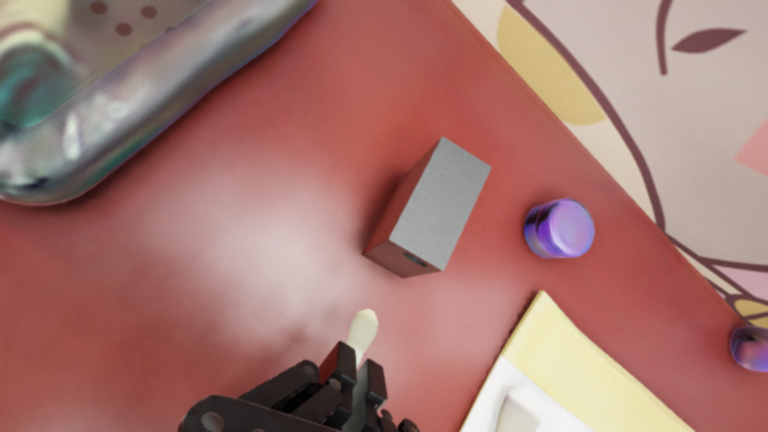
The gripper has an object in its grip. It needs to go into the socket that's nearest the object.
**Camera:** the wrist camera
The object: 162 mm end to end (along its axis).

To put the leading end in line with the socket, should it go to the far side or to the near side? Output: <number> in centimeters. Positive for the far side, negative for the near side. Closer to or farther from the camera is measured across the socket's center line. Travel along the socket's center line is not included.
-0.44
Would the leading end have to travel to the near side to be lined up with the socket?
Yes
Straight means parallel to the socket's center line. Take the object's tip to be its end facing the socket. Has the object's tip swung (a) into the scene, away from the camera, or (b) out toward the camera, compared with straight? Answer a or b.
a
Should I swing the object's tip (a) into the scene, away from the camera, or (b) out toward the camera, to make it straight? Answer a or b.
b
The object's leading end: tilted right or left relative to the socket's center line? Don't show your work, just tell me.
Left
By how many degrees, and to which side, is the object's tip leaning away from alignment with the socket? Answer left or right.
5 degrees, left
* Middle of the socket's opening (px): [414, 259]
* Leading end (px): [370, 311]
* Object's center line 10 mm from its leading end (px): [361, 333]
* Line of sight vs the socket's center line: 76 degrees
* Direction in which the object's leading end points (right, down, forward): [0.33, -0.71, 0.62]
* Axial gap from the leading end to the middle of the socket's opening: 2.70 cm
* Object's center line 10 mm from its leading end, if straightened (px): [359, 333]
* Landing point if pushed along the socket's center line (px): [399, 254]
